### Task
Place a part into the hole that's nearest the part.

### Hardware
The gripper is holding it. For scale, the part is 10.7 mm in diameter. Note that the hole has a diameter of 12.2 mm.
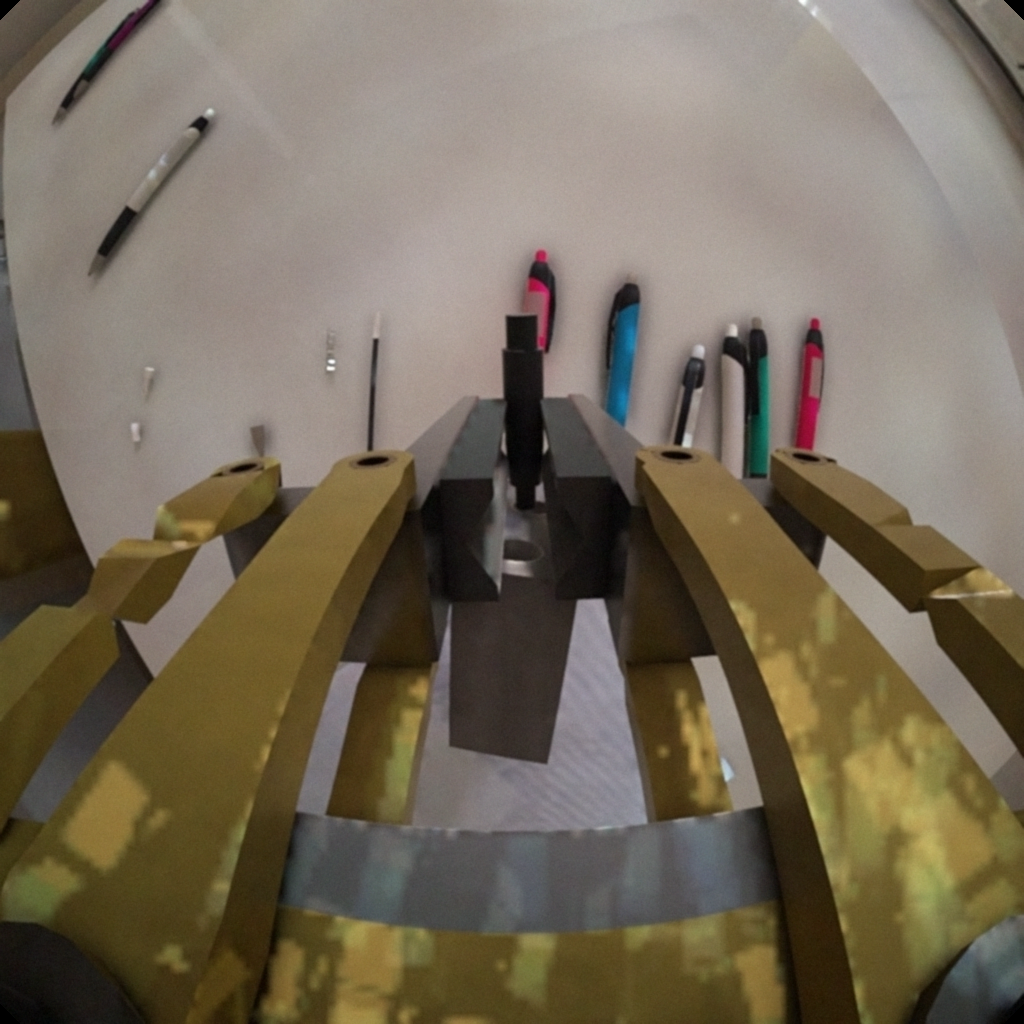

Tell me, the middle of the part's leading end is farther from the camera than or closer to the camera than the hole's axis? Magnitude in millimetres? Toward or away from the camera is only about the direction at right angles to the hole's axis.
closer, 2.0 mm
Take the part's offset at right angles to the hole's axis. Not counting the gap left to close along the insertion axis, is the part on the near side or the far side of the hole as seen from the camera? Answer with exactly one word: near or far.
near
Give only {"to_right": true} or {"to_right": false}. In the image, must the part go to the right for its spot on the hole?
{"to_right": true}
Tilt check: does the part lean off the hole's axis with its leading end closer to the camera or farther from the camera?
farther
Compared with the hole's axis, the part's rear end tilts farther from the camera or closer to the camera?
closer
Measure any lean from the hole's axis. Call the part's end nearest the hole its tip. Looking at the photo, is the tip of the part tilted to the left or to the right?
To the right.
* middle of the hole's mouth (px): (533, 507)
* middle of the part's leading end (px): (525, 505)
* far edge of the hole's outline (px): (534, 500)
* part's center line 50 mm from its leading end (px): (521, 329)
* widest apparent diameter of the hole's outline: 42 px
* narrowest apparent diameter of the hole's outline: 14 px
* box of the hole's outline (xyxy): [512, 500, 554, 514]
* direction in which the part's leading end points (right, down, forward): [0.03, 0.89, 0.45]
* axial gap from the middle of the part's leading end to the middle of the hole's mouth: 0.8 mm
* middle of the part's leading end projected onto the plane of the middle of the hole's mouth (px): (525, 508)
